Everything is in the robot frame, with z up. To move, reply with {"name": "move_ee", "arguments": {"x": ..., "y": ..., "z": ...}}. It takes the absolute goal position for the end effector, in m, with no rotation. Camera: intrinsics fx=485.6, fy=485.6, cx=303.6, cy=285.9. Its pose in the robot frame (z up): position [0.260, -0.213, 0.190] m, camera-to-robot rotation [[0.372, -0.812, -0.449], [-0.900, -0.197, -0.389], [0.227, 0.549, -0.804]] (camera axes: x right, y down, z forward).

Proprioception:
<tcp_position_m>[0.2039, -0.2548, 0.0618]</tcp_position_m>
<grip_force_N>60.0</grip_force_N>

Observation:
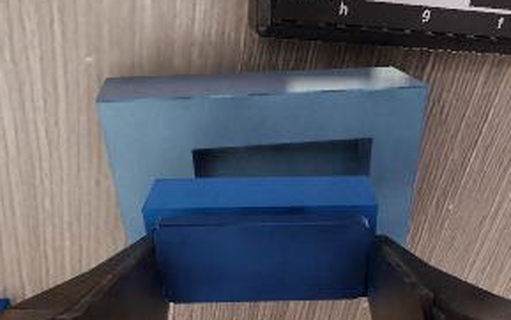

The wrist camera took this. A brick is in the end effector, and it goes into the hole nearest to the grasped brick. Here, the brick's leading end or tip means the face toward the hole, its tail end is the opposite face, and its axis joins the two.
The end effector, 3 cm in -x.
{"name": "move_ee", "arguments": {"x": 0.1739, "y": -0.2548, "z": 0.0618}}
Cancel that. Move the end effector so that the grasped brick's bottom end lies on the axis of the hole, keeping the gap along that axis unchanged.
{"name": "move_ee", "arguments": {"x": 0.2080, "y": -0.2669, "z": 0.0618}}
